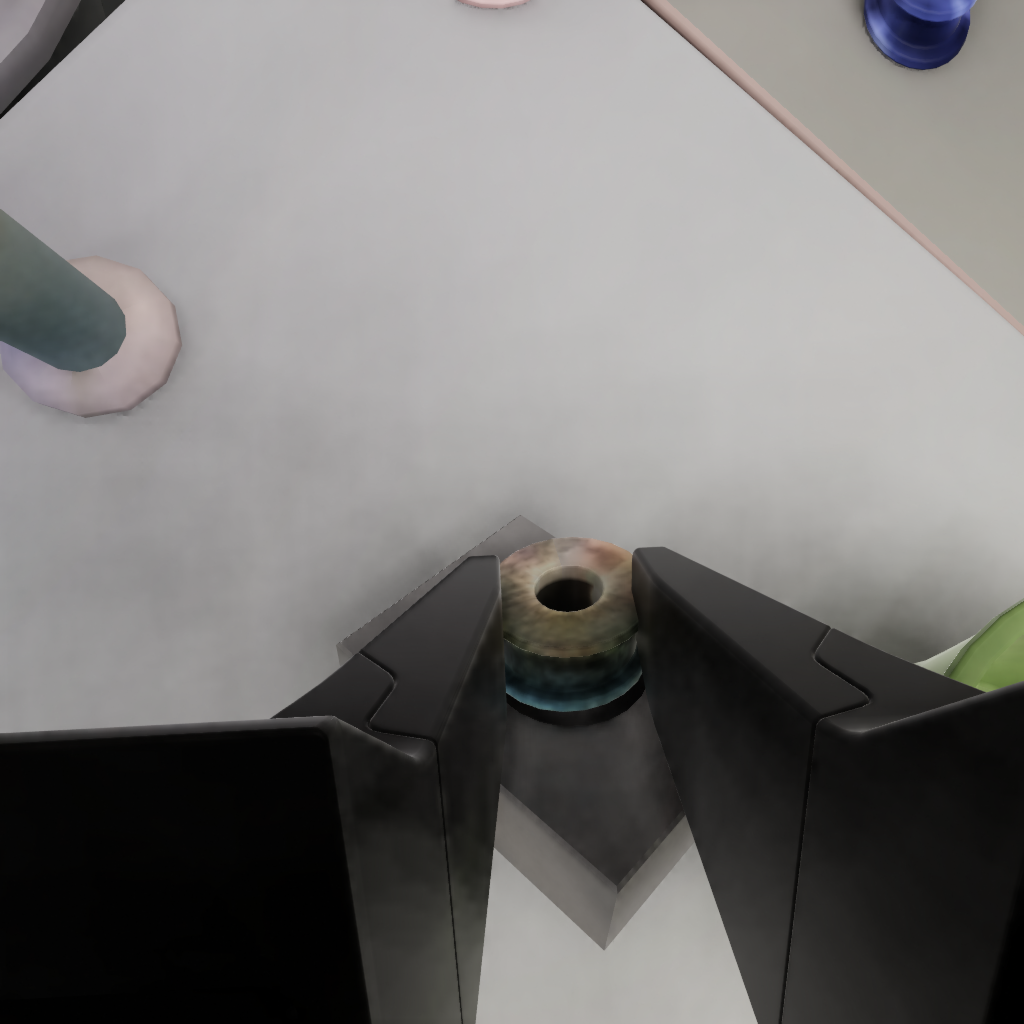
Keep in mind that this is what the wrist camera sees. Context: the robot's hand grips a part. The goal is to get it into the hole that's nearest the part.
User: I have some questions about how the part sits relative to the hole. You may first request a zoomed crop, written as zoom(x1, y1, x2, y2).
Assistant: zoom(410, 530, 720, 840)
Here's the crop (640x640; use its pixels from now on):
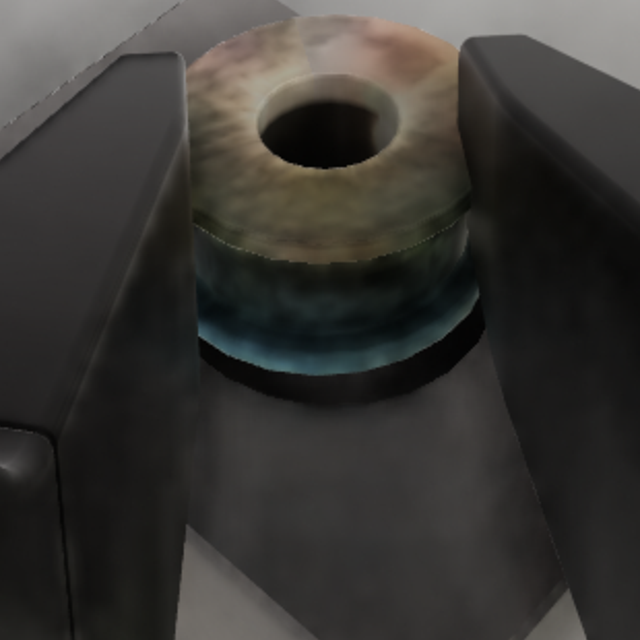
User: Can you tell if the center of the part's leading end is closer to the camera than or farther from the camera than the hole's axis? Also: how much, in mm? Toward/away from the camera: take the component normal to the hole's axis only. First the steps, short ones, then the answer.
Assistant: Leading end at (325, 248), hole at (325, 259)
Gap along the axis ≈ 4.8 mm
Pushed straight in, it lands at (320, 291)
Its miss has a component of 32.2 px closer to the camera
Scale that way ≈ 11.38 px/mm
Offset = 32.2 / 11.38 = 2.8 mm
So: 2.8 mm closer
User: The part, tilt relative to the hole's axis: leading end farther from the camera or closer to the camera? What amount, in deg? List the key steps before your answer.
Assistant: If it were straight, the part would be seen about 39° from end-on
It's seen about 44° from end-on
Its tail end leans 44 - 39 = 5° farther from the camera, so its leading end points closer to the camera
So: 5° closer
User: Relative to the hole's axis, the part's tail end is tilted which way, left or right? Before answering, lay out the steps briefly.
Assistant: Leading end at (325, 248)
10 mm back along its center line: (317, 139)
If it were straight, that would be at (334, 150)
The difference has a component of 18.5 px left
At about 15.58 px/mm, that's 18.5 / 15.58 = 1.2 mm
Its tail end leans asin(1.2 / 10) = 7° that way, so its leading end points right
So: left
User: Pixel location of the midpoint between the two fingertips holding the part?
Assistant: (306, 126)
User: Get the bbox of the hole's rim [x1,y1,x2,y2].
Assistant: [153, 133, 499, 406]
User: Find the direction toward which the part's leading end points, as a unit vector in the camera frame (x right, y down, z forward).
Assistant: [0.09, 0.80, 0.59]
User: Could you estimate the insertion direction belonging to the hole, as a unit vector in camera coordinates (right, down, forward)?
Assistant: [-0.02, 0.74, 0.67]
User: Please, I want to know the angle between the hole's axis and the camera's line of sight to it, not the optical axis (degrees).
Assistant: 38
